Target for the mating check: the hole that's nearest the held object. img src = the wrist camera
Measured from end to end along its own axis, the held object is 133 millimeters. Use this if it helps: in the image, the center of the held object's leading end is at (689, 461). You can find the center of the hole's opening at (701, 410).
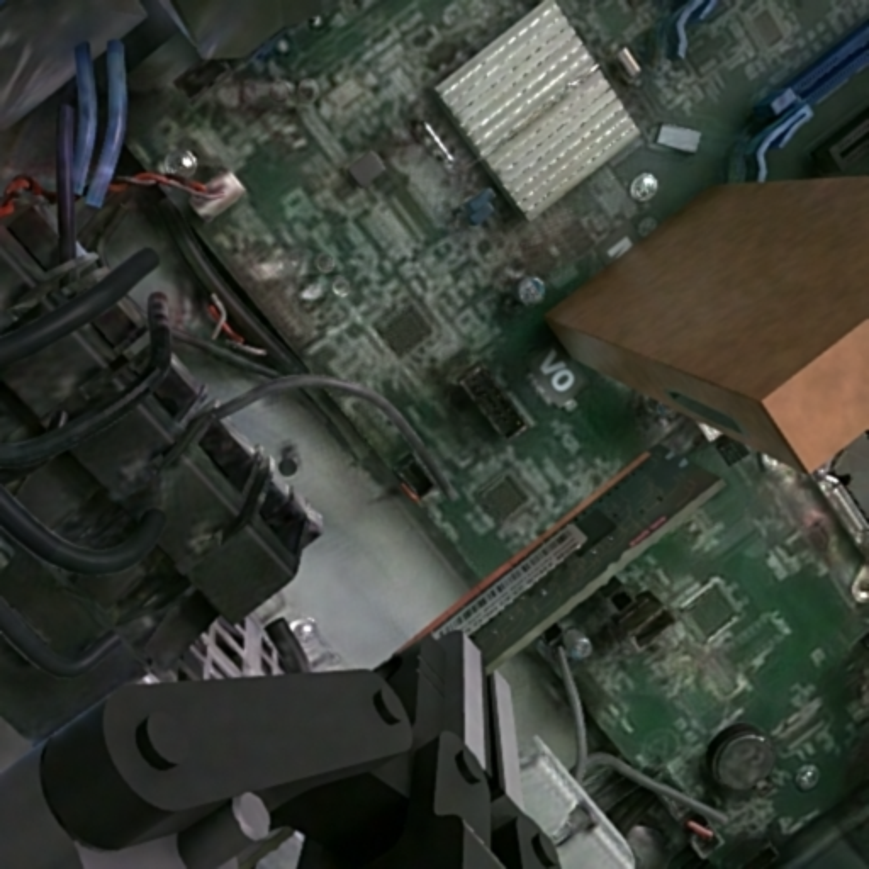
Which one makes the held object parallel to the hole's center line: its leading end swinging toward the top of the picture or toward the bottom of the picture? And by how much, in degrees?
1 degree down
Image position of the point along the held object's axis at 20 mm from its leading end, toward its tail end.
(608, 526)
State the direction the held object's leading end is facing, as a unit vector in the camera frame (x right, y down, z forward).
[0.78, -0.63, -0.01]
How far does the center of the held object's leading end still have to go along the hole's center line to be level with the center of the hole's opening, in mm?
8.7 mm
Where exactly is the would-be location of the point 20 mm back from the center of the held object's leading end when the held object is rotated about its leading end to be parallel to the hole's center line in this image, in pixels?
(607, 525)
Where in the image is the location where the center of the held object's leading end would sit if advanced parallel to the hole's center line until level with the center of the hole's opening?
(725, 434)
